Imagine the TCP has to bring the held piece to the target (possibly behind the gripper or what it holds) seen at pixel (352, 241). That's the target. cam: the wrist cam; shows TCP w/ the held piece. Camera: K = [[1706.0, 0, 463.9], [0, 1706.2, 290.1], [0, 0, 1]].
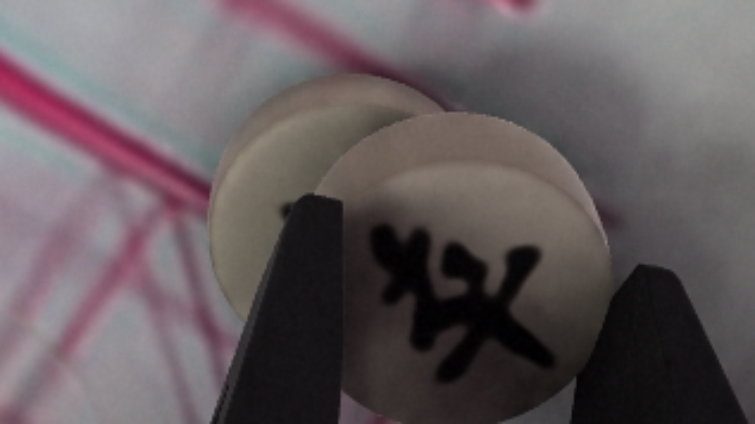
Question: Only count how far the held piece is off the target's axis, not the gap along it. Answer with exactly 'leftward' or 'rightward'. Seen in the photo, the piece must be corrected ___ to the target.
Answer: leftward
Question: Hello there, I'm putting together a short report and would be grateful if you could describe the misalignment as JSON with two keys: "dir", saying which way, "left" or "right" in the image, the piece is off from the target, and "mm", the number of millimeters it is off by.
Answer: {"dir": "right", "mm": 8}
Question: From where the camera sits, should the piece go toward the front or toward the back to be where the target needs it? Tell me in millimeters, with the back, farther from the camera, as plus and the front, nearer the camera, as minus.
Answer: +1 mm
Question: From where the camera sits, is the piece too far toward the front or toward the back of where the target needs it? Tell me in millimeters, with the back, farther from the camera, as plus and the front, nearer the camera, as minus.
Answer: -1 mm
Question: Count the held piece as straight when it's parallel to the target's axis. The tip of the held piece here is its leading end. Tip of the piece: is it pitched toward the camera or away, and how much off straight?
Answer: Toward, 7°
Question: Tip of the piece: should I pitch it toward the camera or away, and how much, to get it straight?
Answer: Away, 7°
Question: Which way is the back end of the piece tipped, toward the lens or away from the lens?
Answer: Away from the lens
